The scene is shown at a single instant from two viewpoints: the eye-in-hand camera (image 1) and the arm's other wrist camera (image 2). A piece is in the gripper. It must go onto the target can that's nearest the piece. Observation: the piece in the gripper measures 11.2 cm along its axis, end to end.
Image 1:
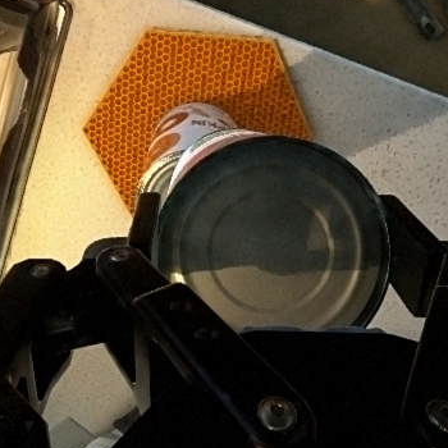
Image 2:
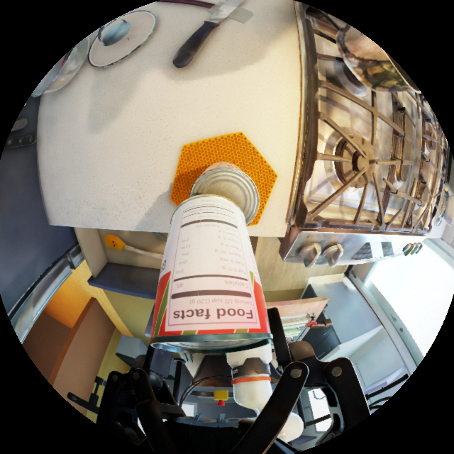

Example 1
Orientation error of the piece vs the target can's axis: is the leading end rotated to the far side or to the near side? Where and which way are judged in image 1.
Far side
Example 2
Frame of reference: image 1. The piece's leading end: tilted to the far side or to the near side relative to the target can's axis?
Far side
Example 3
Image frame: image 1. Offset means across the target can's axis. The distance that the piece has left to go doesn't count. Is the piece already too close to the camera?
Yes
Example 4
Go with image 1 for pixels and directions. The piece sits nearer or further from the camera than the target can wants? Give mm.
Nearer, 12.8 mm.
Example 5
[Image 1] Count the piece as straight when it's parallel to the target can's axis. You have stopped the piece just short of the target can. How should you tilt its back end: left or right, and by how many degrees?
Left, 2°
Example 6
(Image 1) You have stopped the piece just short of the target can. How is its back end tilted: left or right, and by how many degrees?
Right, 2°
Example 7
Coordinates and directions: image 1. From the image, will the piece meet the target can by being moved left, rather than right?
Yes
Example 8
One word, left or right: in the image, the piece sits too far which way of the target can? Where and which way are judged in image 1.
right
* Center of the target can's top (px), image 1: [196, 208]
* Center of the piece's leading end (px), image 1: [235, 195]
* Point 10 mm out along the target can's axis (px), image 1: [196, 216]
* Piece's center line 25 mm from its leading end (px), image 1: [240, 203]
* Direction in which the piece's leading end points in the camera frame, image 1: [0.01, -0.06, 1.00]
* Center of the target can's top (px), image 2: [224, 202]
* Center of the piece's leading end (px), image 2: [208, 226]
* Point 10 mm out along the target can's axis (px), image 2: [224, 206]
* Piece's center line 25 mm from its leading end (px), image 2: [208, 245]
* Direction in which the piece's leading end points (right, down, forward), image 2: [-0.09, -0.66, 0.74]
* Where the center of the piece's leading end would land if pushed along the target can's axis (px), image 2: [209, 221]
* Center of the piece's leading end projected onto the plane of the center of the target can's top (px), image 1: [234, 185]
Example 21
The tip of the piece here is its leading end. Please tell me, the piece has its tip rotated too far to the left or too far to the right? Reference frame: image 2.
Too far to the left.
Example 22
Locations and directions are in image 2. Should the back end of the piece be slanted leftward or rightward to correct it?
It should be slanted leftward.
